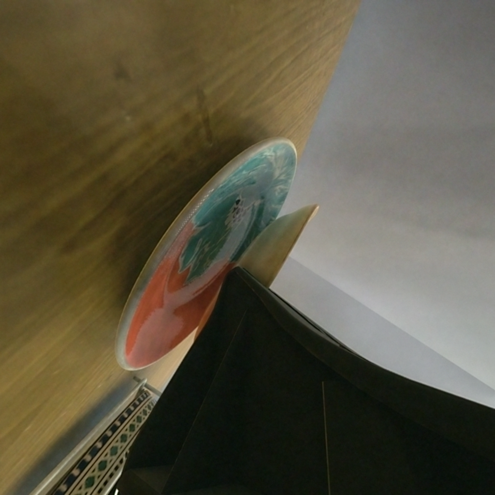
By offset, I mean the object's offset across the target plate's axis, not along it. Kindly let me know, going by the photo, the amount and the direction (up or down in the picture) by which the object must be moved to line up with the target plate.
Up, 9.3 mm

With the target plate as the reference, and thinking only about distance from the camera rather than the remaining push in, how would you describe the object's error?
Further from the camera than the target

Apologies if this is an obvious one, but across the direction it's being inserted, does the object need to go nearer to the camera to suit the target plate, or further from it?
nearer
